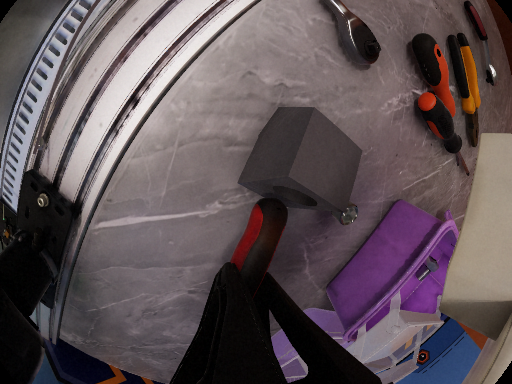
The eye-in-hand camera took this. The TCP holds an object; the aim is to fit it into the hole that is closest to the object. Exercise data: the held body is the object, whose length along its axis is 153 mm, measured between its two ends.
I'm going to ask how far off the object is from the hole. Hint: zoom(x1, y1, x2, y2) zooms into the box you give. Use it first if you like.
zoom(200, 150, 340, 290)
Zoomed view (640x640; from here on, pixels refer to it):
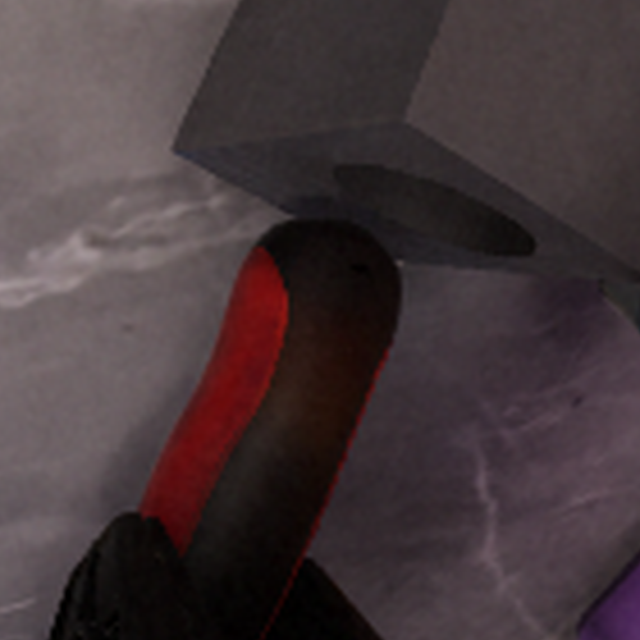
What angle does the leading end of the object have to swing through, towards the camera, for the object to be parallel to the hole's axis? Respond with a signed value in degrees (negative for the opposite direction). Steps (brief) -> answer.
If it were straight, the object would be seen about 79° from end-on
It's seen about 76° from end-on
Its tail end leans 79 - 76 = 3° towards the camera, so its leading end points away from the camera
So: 3
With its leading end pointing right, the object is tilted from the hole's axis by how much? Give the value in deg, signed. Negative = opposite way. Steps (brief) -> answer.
Leading end at [346, 228]
30 mm back along its center line: [250, 463]
If it were straight, that would be at [248, 461]
The difference has a component of 3.1 px right
At about 8.63 px/mm, that's 3.1 / 8.63 = 0.4 mm
Its tail end leans asin(0.4 / 30) = 1° that way, so its leading end points left
So: -1
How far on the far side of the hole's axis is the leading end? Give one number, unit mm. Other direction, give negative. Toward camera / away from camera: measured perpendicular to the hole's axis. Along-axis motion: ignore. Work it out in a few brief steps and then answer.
Leading end at [346, 228], hole at [433, 212]
Gap along the axis ≈ 4.0 mm
Pushed straight in, it lands at [359, 198]
Its miss has a component of 14.7 px away from the camera
Scale that way ≈ 2.0 px/mm
Offset = 14.7 / 2.0 = 7.4 mm
So: 7.4
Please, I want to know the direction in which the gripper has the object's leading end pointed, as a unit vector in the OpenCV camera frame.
[0.38, -0.89, 0.25]
